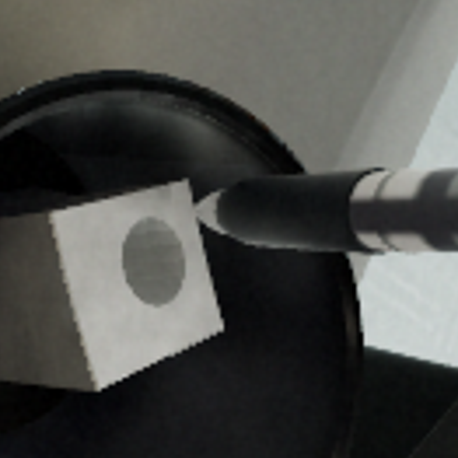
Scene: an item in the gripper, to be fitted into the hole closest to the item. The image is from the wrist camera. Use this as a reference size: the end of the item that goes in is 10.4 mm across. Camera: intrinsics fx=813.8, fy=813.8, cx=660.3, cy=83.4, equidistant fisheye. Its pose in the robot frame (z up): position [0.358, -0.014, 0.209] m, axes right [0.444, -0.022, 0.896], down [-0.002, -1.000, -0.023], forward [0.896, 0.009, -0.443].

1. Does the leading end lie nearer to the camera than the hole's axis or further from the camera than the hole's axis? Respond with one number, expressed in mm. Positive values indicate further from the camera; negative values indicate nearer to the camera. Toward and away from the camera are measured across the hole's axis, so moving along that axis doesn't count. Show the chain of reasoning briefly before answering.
Leading end at [200, 211], hole at [154, 261]
Gap along the axis ≈ 10.3 mm
Pushed straight in, it lands at [162, 215]
Its miss has a component of 13.8 px further from the camera
Scale that way ≈ 3.91 px/mm
Offset = 13.8 / 3.91 = 3.5 mm
=> 3.5

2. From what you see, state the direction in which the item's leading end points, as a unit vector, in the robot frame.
[0.09, -0.09, -0.99]

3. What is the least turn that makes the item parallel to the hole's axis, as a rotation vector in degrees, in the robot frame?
[-3, 20, -2]

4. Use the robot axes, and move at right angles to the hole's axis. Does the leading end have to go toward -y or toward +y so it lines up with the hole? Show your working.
Move toward the bottom of the picture ≈ 8.0 mm, along [-0.04, -0.99, 0.16]
Move further from the camera ≈ -3.5 mm, along [0.97, -0.08, -0.24]
y: 8.0 × -0.99 + -3.5 × -0.08 = -7.6 mm
=> -y

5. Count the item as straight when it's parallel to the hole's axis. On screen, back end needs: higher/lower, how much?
Higher, 4°

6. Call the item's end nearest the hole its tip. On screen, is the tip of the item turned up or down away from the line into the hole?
up

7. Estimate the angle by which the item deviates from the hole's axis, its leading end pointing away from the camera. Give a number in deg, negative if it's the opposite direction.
20

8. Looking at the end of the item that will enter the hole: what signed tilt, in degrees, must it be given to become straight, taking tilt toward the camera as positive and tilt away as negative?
20°

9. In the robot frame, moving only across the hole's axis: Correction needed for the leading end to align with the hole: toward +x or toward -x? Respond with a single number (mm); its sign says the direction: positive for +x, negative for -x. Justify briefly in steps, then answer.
Move toward the bottom of the picture ≈ 8.0 mm, along [-0.04, -0.99, 0.16]
Move further from the camera ≈ -3.5 mm, along [0.97, -0.08, -0.24]
x: 8.0 × -0.04 + -3.5 × 0.97 = -3.7 mm
=> -3.7

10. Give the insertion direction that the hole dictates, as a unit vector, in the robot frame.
[-0.25, -0.14, -0.96]
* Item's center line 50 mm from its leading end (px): [369, 211]
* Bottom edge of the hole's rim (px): [161, 306]
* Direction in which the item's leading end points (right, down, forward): [-0.85, 0.12, 0.52]
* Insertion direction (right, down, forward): [-0.97, 0.17, 0.20]
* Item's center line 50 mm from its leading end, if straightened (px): [445, 178]
